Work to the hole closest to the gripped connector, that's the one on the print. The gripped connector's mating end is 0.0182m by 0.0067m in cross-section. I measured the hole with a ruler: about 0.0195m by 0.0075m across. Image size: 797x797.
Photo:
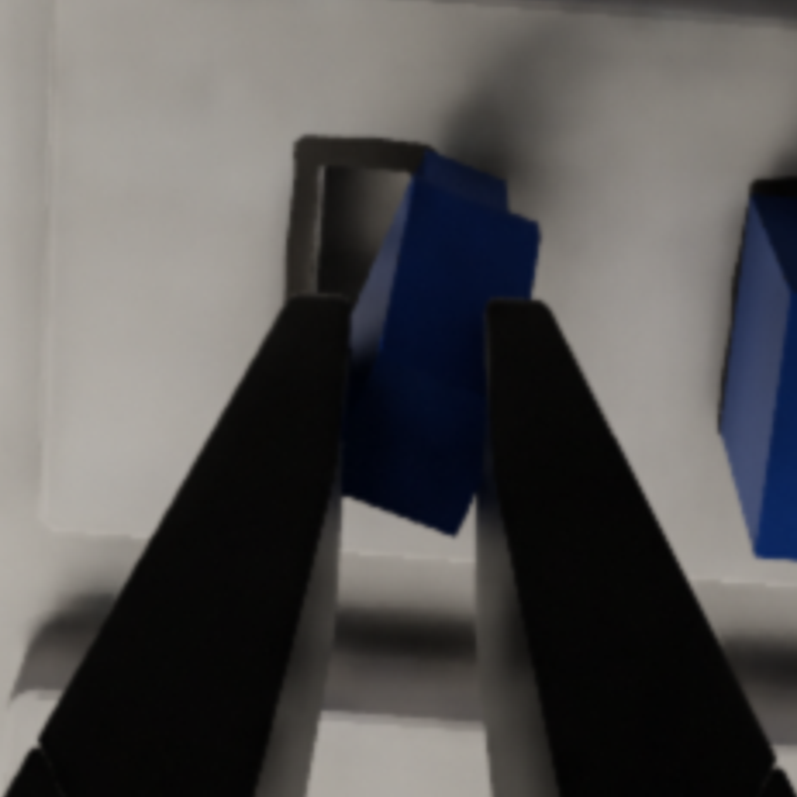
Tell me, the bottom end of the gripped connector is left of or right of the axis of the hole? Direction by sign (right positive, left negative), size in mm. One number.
5

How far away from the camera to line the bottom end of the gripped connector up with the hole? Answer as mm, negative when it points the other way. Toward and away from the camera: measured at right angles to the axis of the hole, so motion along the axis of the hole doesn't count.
3

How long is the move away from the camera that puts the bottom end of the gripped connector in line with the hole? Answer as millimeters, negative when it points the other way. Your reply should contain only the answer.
3

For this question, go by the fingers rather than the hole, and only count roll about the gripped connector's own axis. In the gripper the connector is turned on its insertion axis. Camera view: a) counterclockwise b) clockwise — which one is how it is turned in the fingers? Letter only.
b

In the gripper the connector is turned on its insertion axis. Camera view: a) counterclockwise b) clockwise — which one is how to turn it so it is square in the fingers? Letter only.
a

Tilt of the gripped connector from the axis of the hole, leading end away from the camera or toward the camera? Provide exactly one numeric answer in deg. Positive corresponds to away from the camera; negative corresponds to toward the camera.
3

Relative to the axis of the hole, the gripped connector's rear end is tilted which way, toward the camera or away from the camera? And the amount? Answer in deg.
3 deg toward

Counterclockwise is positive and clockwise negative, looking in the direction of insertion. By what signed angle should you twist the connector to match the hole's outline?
+18°

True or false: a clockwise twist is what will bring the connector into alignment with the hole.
False

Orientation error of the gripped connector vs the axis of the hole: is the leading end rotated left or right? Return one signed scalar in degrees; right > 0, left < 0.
0

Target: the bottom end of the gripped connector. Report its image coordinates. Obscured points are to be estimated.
(421, 267)

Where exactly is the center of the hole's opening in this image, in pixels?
(356, 280)

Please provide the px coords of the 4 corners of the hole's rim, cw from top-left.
(318, 163), (412, 171), (394, 392), (302, 385)

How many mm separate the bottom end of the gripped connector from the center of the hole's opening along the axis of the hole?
3 mm

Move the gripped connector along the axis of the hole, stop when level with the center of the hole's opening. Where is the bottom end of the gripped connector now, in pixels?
(422, 248)

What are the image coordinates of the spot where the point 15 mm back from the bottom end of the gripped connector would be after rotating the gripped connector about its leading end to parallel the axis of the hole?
(416, 371)
